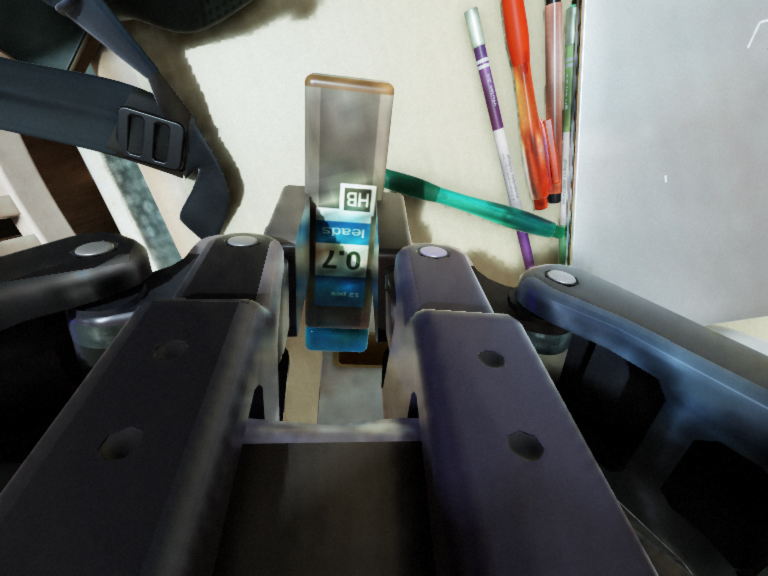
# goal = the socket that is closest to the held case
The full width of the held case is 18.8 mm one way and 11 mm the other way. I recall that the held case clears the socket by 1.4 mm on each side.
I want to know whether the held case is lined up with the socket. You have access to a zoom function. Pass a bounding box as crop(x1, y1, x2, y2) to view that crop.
crop(170, 70, 610, 510)
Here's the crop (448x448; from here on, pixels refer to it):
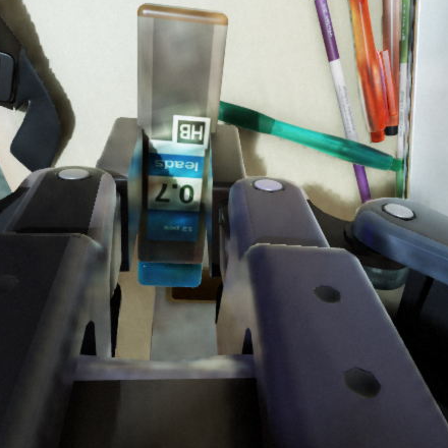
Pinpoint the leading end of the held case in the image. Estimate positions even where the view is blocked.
(169, 277)
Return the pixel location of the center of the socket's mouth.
(202, 284)
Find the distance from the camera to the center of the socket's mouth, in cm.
14.2 cm
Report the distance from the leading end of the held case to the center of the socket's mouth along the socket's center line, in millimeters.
15.0 mm
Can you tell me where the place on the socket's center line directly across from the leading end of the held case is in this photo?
(206, 256)
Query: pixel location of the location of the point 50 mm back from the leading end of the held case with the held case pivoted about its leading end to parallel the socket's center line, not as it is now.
(178, 135)
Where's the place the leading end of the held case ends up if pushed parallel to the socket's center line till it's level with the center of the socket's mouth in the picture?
(167, 306)
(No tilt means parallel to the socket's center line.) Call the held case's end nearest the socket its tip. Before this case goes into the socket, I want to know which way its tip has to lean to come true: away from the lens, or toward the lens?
Away from the lens
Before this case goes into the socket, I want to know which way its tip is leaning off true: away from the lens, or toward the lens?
Toward the lens
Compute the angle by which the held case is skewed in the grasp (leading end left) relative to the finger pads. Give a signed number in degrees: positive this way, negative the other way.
1
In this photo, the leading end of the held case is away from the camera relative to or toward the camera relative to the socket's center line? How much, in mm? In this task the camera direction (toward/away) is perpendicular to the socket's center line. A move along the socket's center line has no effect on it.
Toward, 10.6 mm
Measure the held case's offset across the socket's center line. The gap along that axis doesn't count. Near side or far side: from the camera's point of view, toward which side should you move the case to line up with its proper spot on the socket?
Far side
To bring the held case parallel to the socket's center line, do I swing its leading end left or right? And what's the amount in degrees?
Left, 1°
